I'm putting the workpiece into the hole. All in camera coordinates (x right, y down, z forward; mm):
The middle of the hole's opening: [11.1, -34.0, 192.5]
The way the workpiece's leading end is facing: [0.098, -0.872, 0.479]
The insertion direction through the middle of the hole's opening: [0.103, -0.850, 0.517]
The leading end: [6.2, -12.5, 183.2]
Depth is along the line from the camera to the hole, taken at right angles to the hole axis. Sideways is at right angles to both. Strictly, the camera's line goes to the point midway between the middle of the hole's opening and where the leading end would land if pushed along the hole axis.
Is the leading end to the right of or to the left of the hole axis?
left
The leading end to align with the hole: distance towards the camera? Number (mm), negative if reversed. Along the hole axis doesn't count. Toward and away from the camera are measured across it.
3.3
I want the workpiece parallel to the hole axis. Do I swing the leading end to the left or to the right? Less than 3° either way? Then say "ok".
ok
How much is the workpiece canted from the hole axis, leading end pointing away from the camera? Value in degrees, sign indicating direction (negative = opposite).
-2.5
